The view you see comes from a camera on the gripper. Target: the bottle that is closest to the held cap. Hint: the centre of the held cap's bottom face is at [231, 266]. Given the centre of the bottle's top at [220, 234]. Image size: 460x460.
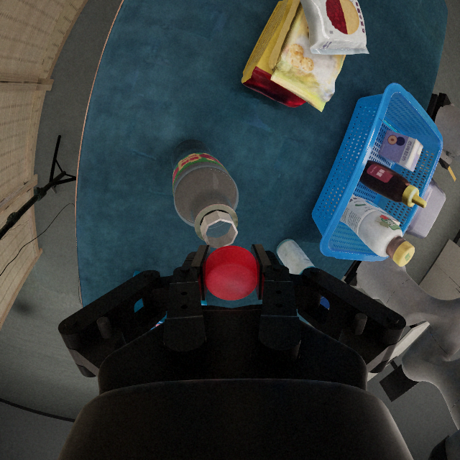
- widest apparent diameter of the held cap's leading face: 50 px
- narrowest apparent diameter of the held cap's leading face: 40 px
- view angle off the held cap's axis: 37.7 deg
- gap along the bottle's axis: 29 mm
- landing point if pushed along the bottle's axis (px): [221, 240]
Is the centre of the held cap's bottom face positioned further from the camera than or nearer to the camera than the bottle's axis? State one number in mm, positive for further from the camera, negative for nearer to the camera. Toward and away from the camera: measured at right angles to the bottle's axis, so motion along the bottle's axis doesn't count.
5
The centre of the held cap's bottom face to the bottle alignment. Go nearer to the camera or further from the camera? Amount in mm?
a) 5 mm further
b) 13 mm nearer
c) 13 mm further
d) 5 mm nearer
d
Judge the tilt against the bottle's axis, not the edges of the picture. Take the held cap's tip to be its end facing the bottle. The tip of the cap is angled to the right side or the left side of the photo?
It is angled to the right side.
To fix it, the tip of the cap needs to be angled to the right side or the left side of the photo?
It needs to be angled to the left side.
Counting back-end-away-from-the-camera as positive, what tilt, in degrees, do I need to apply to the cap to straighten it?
7.2 degrees
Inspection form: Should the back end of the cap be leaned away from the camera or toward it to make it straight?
The back end should be leaned 7.2° away from the camera.
